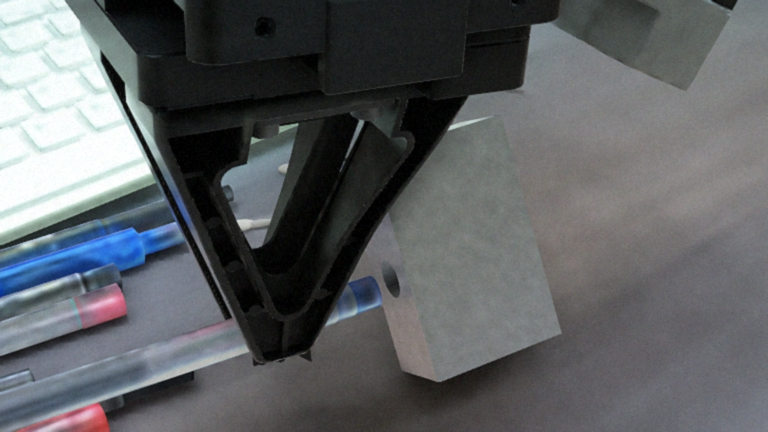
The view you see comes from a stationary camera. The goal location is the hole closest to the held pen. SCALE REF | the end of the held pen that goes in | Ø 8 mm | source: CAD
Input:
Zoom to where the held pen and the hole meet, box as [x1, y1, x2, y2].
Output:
[340, 240, 440, 340]
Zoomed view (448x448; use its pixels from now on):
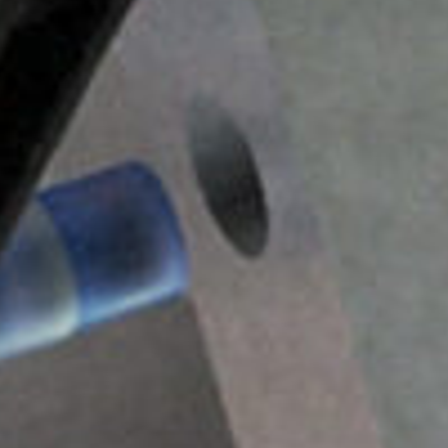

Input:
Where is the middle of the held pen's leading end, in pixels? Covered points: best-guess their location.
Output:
(163, 226)

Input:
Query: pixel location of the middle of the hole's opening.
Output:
(226, 174)

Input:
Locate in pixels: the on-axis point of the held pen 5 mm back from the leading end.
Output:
(77, 254)

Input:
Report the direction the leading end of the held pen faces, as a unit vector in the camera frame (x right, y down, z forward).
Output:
[0.89, -0.27, 0.37]

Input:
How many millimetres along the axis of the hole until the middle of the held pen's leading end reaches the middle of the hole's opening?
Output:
3.1 mm

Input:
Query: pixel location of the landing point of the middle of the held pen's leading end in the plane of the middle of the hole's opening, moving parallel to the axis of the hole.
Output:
(215, 207)

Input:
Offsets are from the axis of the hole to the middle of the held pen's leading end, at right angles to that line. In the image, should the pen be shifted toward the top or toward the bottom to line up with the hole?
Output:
Toward the top

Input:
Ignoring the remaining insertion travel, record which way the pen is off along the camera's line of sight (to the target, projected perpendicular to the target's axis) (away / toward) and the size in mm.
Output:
Away, 3.3 mm

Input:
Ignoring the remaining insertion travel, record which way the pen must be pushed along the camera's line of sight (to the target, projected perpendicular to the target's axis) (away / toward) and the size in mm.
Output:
Toward, 3.3 mm

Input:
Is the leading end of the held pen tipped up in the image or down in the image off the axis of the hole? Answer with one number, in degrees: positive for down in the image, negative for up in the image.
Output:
2

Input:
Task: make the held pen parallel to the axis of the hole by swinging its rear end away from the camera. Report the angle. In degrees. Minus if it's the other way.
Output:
1
